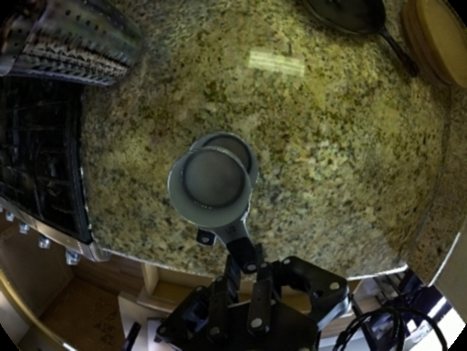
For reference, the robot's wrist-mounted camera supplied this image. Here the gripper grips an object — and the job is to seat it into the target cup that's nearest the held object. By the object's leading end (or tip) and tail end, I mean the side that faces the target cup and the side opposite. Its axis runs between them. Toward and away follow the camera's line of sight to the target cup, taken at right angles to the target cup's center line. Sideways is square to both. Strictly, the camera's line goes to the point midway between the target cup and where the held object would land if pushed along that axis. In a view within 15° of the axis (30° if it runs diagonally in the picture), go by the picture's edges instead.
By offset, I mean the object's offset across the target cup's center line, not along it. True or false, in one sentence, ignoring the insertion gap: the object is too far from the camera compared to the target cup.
True, it is too far from the camera.

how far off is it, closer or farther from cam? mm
farther, 4.3 mm

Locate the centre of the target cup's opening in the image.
(220, 170)

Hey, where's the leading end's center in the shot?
(212, 179)

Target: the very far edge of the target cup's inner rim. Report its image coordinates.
(206, 201)

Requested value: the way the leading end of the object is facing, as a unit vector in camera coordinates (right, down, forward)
[0.02, -0.27, 0.96]

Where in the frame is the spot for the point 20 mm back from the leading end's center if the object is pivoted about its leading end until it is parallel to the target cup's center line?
(209, 185)
